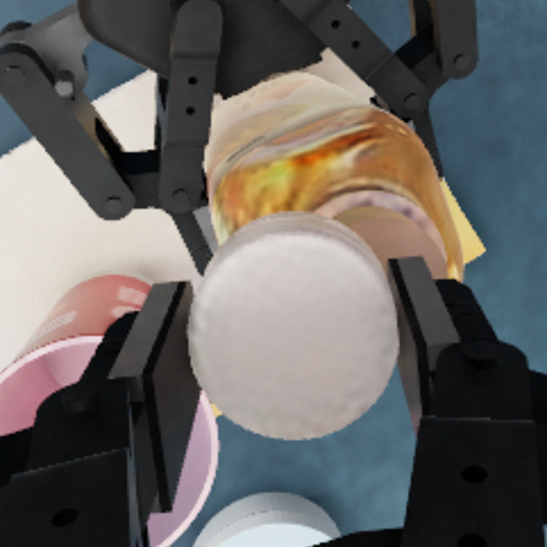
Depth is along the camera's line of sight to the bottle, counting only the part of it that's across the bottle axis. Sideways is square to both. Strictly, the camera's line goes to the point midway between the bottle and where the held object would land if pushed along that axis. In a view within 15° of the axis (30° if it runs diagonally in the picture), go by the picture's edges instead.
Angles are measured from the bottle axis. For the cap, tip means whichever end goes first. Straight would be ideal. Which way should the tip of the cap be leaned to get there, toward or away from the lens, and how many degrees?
Toward the lens, 5°
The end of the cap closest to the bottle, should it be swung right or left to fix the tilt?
It should be swung left.
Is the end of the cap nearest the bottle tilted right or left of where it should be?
right
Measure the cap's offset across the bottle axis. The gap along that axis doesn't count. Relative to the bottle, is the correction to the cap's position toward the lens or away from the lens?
Away from the lens
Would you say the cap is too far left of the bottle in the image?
Yes
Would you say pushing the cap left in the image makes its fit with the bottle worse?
Yes
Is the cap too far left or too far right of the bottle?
left
